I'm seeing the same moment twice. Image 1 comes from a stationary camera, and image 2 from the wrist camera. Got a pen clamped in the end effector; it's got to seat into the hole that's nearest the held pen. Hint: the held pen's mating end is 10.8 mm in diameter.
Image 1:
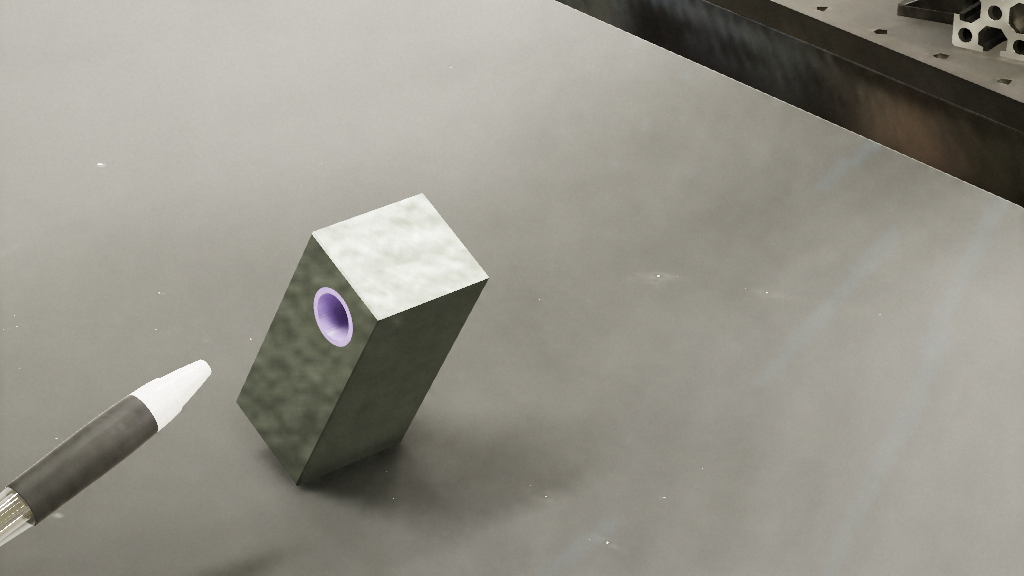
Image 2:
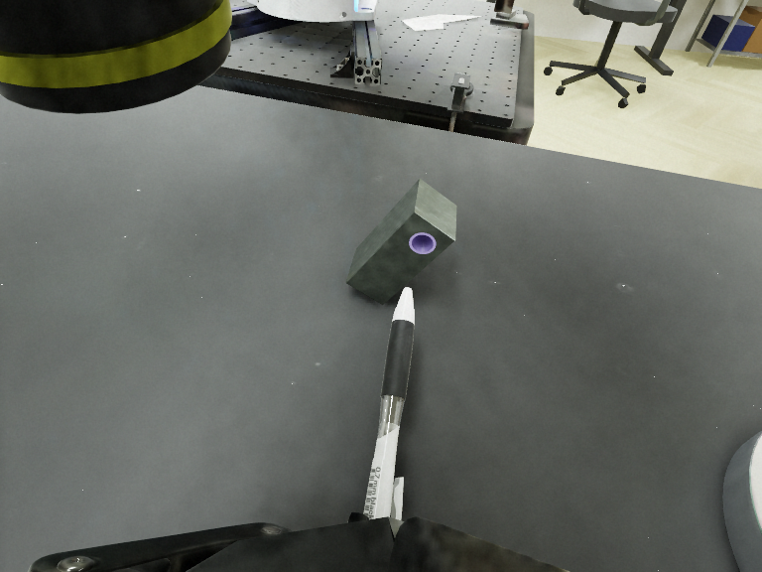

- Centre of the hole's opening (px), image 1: (333, 317)
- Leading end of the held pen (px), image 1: (205, 366)
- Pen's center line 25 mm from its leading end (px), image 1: (120, 430)
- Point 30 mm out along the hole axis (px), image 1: (228, 356)
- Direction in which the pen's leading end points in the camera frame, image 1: [0.70, -0.55, 0.46]
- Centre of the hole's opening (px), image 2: (422, 243)
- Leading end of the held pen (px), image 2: (407, 289)
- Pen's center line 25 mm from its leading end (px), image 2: (401, 337)
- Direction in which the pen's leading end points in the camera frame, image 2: [0.15, -0.87, 0.48]
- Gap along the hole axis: 33.3 mm
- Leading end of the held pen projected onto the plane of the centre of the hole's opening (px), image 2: (414, 246)
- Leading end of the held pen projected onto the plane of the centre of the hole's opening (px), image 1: (322, 322)
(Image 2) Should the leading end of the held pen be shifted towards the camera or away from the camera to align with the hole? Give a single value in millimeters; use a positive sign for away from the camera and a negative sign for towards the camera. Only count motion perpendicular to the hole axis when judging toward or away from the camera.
-2.7
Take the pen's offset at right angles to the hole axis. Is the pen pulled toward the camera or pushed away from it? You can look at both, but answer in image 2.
pushed
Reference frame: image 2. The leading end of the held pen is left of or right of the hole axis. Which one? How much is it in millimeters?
4.2 mm left
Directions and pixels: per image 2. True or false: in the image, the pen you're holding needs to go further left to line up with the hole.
False
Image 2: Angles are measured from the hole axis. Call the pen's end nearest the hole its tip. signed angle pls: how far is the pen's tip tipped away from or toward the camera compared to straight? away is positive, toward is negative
-17°
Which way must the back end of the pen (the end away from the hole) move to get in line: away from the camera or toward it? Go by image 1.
Toward it
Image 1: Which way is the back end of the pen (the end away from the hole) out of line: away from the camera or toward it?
Away from the camera
